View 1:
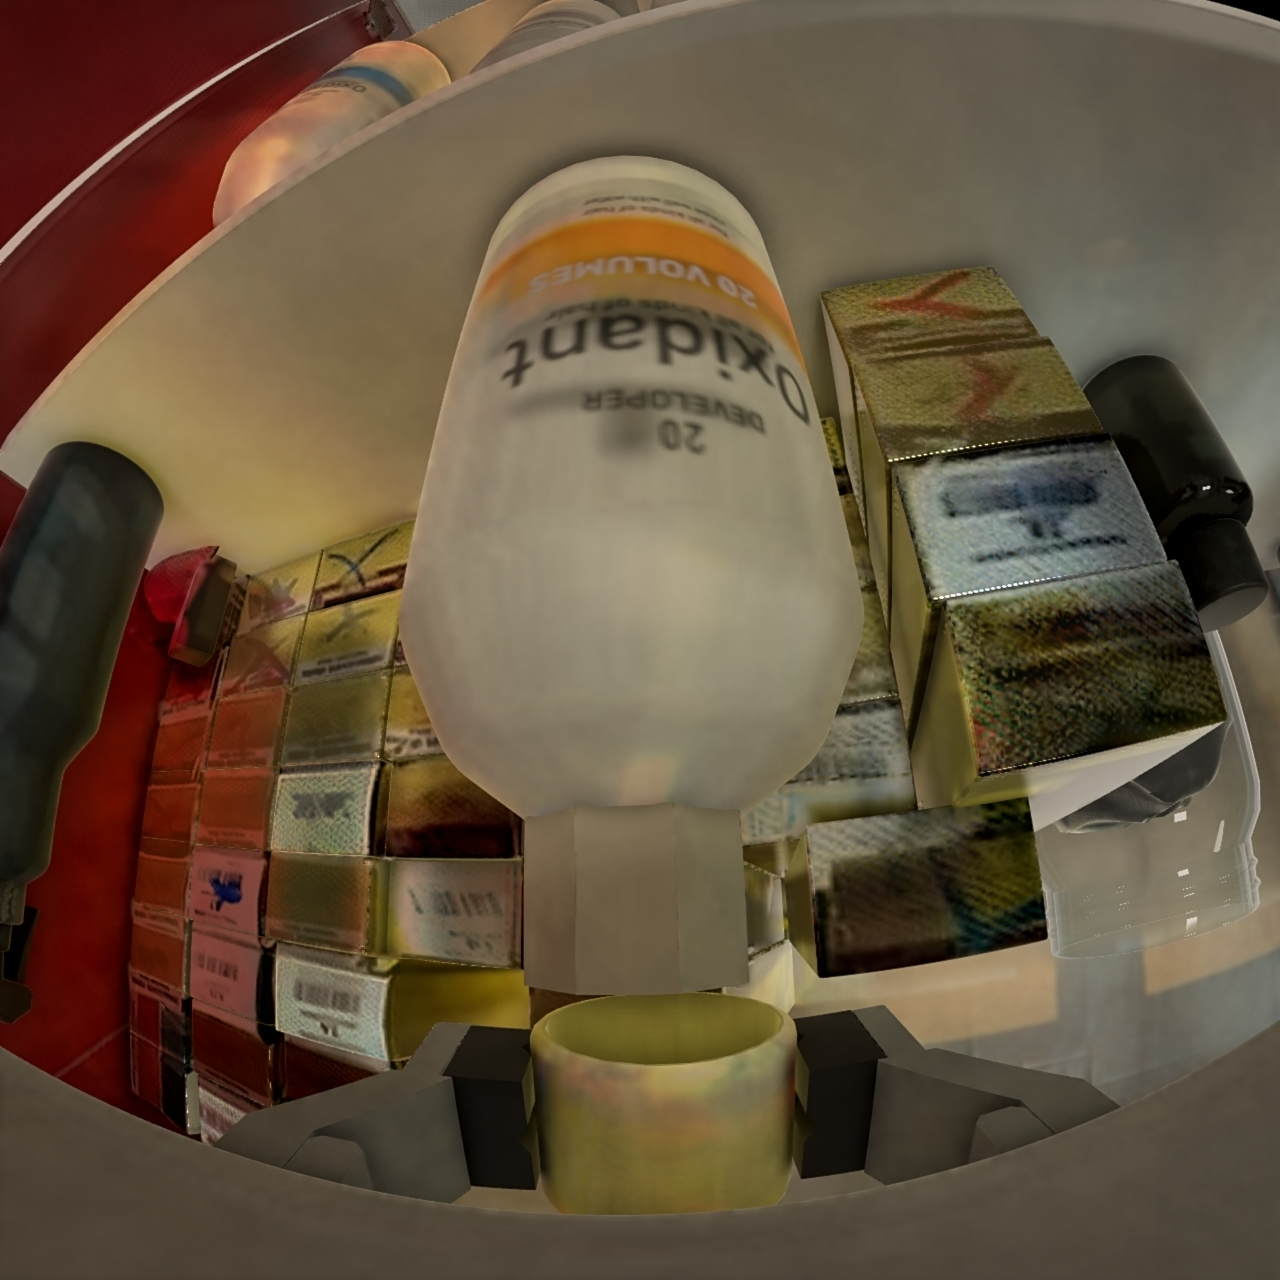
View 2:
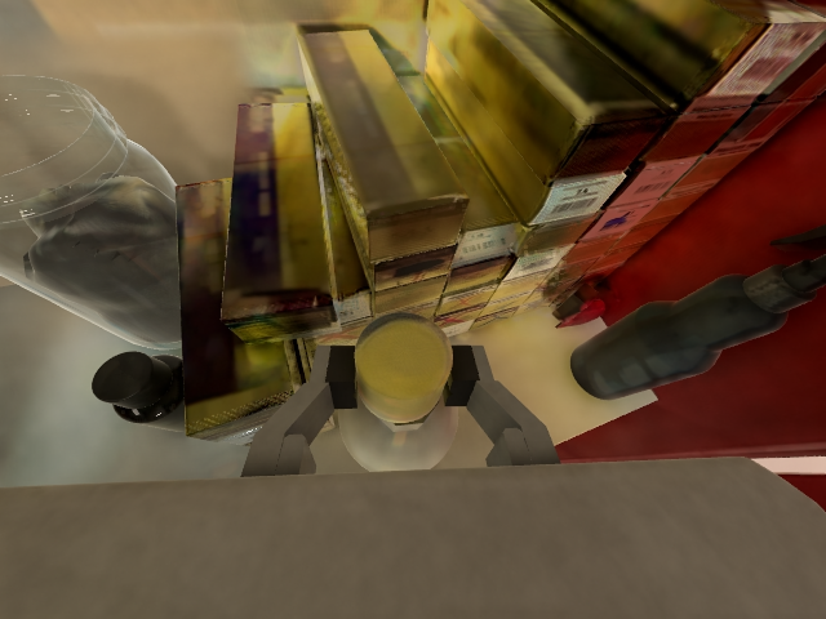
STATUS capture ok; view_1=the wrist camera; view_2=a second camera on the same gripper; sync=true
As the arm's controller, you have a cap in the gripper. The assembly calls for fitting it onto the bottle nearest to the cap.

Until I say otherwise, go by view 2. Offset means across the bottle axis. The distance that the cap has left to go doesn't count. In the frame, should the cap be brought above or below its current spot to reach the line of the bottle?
Below
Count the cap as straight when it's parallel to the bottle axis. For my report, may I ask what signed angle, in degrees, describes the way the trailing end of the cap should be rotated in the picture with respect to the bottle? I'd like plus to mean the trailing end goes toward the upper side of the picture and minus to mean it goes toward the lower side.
-9°
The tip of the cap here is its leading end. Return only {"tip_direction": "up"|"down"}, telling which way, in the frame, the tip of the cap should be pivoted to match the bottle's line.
{"tip_direction": "up"}
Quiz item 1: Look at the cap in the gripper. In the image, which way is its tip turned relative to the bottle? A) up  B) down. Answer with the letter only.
B
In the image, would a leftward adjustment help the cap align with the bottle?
No
